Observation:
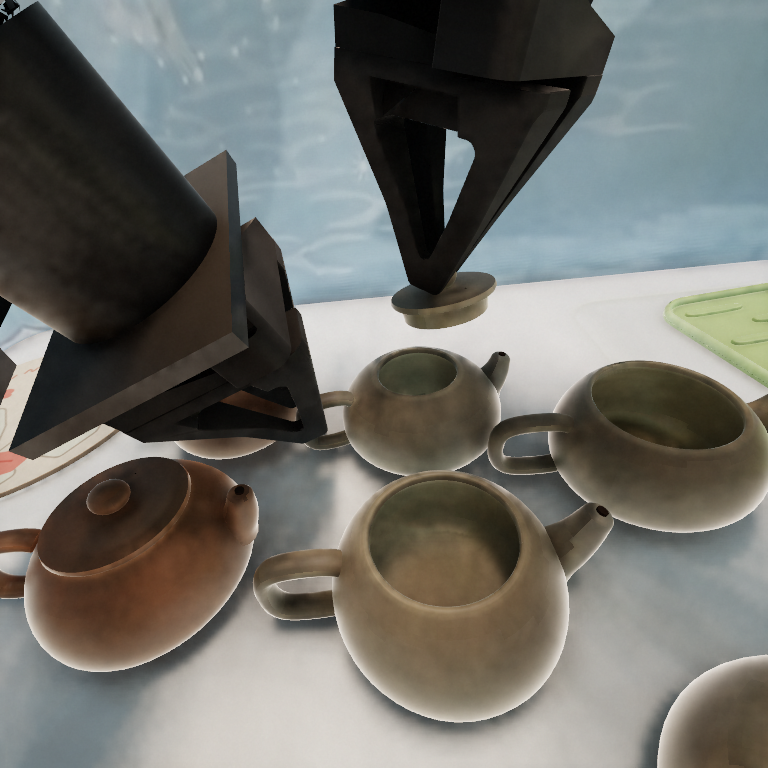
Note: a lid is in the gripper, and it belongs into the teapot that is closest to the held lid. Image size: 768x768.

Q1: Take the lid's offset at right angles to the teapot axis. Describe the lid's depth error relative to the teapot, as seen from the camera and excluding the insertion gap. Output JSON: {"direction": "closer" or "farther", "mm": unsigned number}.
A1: {"direction": "closer", "mm": 6.3}
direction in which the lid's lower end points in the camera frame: [0.23, 0.85, 0.46]
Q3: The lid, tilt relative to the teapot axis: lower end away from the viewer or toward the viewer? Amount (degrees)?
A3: toward, 7°
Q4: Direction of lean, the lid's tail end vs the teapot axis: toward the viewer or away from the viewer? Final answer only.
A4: away
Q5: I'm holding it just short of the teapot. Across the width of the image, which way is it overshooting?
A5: To the right.
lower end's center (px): [445, 312]
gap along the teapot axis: 33.6 mm
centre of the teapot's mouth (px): [416, 370]
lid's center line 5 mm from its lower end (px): [444, 301]
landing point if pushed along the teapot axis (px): [447, 376]
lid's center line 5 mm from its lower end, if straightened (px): [445, 301]
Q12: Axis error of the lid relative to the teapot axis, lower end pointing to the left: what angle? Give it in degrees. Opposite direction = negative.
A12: -7
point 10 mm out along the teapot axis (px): [415, 353]
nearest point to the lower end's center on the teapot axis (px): [411, 308]
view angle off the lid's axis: 70°
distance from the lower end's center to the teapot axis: 16.2 mm
